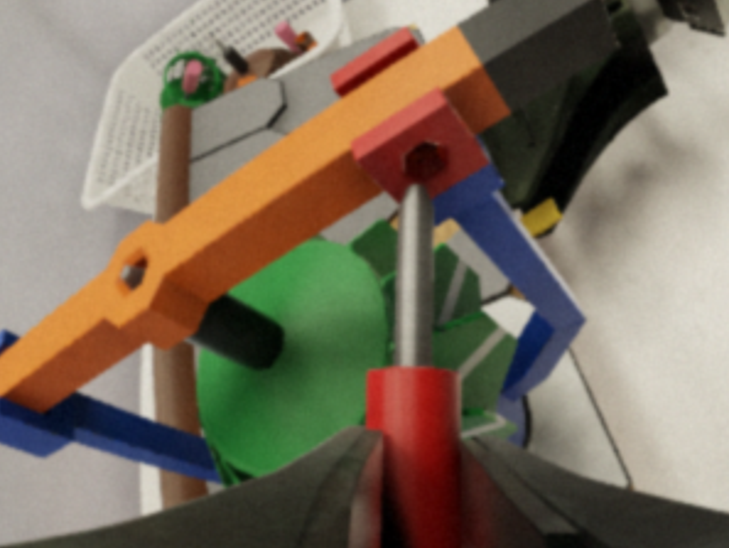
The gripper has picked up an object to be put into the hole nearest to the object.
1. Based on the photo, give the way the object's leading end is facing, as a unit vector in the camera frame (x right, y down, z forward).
[-0.01, -0.90, 0.44]
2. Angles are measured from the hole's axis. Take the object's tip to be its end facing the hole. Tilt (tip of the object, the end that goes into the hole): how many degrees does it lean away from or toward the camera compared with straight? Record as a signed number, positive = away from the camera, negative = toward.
-13°
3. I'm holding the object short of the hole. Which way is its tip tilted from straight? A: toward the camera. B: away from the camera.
A
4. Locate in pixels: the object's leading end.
(416, 187)
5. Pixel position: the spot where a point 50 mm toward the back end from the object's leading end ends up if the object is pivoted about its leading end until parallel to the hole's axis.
(527, 457)
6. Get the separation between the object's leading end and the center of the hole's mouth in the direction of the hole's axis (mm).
2.6 mm
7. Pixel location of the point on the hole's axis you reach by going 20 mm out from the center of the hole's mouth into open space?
(462, 249)
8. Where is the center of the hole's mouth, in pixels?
(425, 162)
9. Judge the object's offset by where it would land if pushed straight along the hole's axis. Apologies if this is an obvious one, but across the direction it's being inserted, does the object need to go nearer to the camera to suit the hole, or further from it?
nearer
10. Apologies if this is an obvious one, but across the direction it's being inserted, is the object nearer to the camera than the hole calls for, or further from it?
further
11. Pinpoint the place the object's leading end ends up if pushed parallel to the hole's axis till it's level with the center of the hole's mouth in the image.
(412, 177)
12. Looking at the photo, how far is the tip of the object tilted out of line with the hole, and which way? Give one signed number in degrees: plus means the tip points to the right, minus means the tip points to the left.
21°
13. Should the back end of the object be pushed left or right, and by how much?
Right, 21°
